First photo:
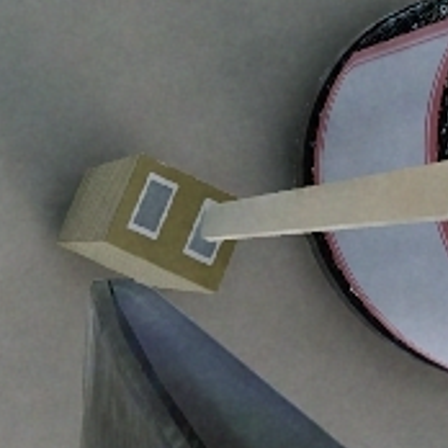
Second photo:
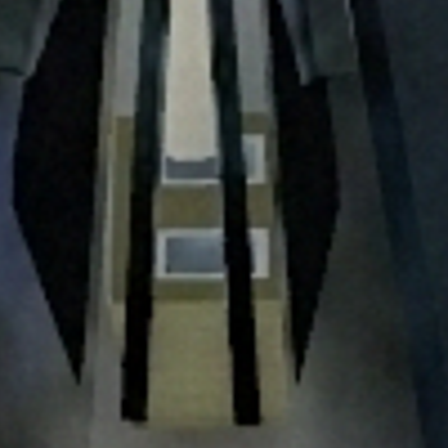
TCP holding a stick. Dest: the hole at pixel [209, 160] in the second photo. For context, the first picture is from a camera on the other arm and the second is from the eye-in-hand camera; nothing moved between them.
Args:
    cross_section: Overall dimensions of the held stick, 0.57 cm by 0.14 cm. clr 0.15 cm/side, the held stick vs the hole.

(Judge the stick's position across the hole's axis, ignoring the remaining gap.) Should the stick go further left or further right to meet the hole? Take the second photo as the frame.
right
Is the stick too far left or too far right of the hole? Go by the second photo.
left
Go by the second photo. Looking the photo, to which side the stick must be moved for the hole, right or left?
Right
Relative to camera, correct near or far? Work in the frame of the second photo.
Far
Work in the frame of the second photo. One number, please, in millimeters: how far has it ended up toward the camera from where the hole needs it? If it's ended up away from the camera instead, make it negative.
+5.9 mm
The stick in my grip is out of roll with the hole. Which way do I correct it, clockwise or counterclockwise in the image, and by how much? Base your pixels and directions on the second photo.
Clockwise, by 8°.
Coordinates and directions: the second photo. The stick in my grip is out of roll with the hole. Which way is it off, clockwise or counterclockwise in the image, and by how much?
Counterclockwise, by 8°.
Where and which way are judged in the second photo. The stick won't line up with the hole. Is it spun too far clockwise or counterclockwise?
It's spun 8° too far counterclockwise.
